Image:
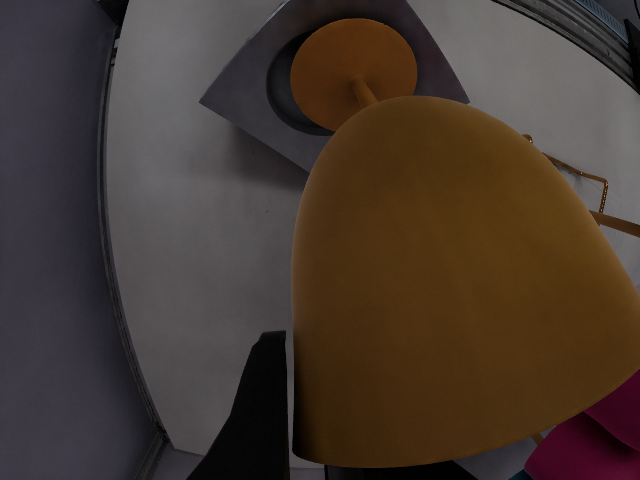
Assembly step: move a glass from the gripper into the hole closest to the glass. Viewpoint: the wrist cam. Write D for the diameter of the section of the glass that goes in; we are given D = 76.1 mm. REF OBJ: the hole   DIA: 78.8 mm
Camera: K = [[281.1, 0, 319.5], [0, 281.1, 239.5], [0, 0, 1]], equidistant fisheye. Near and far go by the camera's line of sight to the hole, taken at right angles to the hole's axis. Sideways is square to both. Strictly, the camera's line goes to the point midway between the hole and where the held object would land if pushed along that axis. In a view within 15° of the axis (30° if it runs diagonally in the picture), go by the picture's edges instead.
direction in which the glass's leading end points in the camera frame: [-0.10, -0.80, 0.59]
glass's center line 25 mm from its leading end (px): (365, 96)
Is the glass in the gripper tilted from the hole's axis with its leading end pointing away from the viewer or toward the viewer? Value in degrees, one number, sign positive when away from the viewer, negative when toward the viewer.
+2
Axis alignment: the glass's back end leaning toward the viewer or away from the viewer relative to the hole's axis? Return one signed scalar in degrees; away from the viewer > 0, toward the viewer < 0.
-2
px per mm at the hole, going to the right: 1.6
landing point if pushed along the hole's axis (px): (352, 73)
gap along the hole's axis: 10 mm
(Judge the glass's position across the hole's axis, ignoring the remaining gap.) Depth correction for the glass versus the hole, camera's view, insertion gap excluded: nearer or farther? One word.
farther
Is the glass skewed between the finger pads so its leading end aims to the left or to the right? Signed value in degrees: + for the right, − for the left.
-2
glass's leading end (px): (355, 79)
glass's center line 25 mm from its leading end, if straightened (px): (365, 98)
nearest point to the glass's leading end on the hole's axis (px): (331, 93)
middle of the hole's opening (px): (329, 86)
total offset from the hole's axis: 17 mm
